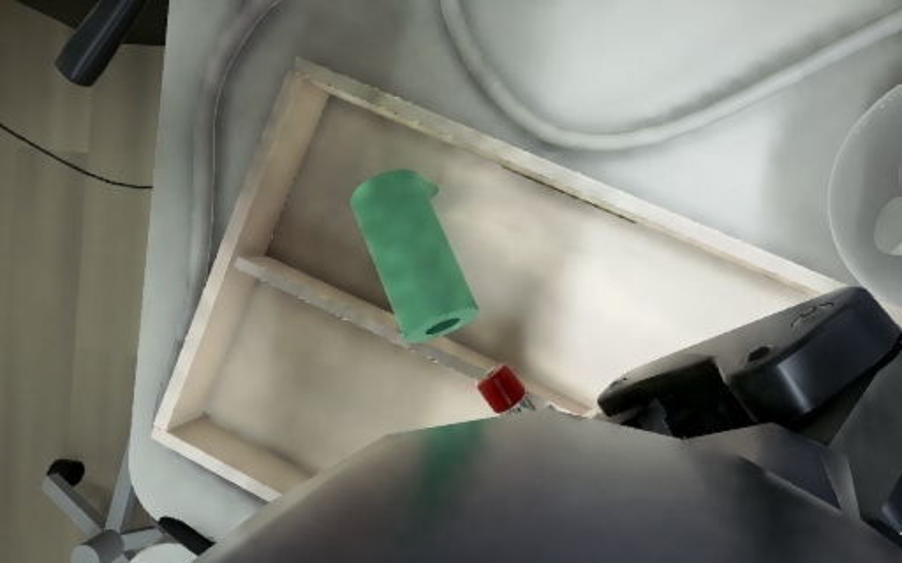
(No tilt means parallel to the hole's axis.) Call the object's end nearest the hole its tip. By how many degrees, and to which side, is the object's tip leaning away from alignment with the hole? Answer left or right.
14 degrees, left

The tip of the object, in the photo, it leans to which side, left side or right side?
left

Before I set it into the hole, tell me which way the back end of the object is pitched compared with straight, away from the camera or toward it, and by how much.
Away from the camera by 16°

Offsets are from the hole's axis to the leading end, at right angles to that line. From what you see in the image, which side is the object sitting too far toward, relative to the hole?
The right

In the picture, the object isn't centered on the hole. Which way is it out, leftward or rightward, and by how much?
Rightward, 8 mm

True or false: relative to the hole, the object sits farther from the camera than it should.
False

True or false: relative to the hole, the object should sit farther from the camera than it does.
True
